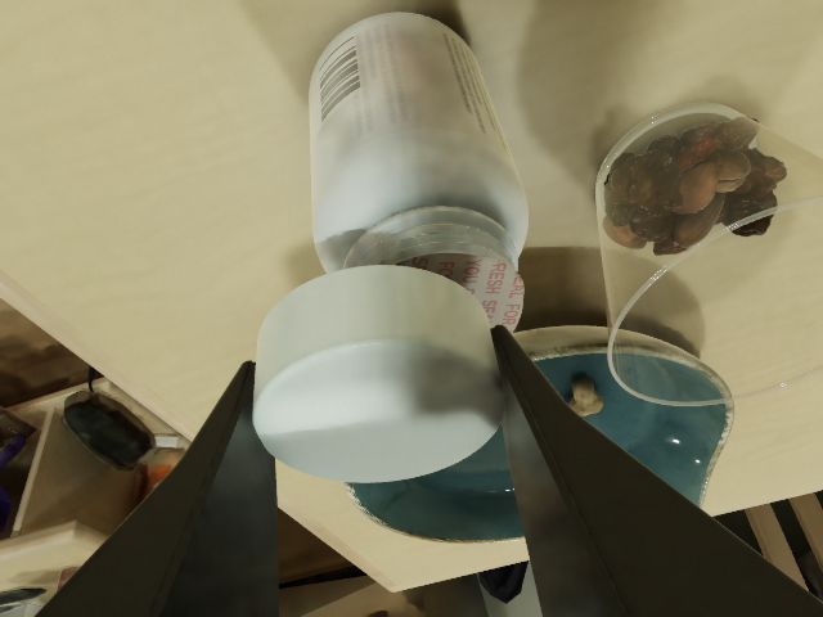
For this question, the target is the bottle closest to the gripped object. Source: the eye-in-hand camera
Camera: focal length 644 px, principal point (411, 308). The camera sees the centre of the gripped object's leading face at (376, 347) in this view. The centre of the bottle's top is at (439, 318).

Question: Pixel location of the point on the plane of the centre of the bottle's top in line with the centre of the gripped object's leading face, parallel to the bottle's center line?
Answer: (372, 310)

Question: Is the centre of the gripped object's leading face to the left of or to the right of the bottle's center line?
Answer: Left

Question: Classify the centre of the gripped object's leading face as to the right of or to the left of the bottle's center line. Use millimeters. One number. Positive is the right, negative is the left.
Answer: -13.5

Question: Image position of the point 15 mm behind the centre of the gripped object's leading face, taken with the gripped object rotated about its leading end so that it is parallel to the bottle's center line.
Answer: (383, 414)

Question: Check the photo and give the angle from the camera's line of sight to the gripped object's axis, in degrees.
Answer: 51°

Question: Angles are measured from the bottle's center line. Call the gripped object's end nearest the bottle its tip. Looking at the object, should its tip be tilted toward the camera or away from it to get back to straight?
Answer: toward

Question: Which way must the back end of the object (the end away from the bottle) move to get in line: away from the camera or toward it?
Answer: Away from the camera

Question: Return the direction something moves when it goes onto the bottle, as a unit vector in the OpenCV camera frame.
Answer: [-0.12, -0.75, 0.65]

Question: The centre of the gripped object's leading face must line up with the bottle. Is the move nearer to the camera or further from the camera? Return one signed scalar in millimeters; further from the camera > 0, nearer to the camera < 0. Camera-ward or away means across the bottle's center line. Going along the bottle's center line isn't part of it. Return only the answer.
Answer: 5.7

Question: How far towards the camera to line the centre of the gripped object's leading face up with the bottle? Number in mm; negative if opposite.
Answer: -5.7

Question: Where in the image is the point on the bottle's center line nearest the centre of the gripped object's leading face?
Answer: (446, 354)

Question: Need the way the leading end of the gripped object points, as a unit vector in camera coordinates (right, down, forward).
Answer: [-0.10, -0.73, 0.67]
